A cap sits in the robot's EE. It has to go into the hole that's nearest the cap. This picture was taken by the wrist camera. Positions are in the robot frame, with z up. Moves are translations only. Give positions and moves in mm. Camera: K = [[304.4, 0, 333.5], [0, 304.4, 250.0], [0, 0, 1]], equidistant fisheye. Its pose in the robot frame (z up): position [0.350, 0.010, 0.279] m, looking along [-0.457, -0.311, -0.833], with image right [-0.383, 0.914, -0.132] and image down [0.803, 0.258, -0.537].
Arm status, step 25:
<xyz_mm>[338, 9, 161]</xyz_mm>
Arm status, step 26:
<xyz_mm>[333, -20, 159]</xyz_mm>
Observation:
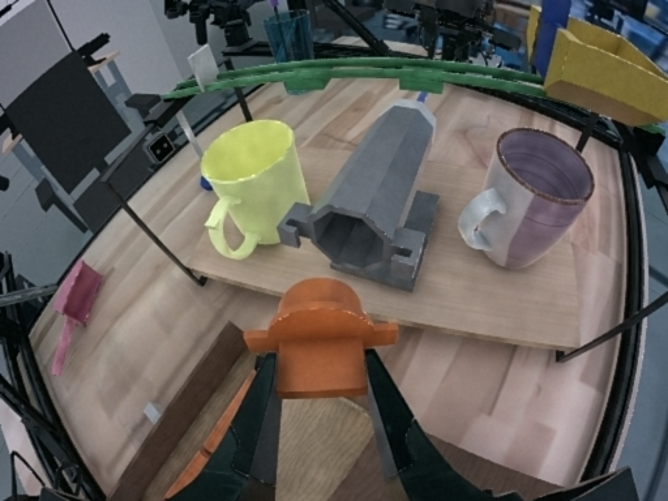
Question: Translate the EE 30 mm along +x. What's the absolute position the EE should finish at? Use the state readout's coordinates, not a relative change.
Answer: [363, -20, 159]
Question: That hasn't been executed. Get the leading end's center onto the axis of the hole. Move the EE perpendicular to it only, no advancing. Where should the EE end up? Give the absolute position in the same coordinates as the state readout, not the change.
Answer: [333, -22, 159]
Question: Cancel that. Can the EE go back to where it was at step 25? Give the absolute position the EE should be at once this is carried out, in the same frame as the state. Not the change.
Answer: [338, 9, 161]
